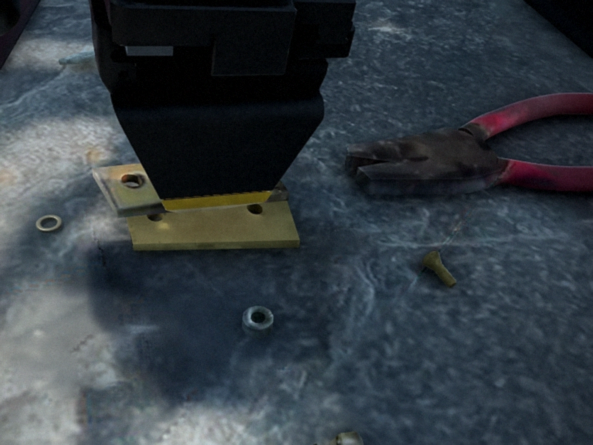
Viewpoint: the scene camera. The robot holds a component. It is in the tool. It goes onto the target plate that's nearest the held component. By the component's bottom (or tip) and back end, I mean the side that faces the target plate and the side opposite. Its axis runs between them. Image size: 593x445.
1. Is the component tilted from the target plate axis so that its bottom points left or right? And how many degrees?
Left, 1 deg
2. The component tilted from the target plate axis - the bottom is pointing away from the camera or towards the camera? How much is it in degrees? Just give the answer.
0 deg
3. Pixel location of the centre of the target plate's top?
[210, 218]
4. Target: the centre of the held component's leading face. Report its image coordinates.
[191, 187]
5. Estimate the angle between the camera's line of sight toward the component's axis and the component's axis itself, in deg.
52 deg
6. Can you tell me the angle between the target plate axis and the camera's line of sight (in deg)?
49 deg
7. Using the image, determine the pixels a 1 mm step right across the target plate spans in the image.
2.5
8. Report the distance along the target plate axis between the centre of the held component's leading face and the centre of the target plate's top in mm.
16 mm
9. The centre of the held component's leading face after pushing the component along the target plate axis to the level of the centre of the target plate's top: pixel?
[191, 219]
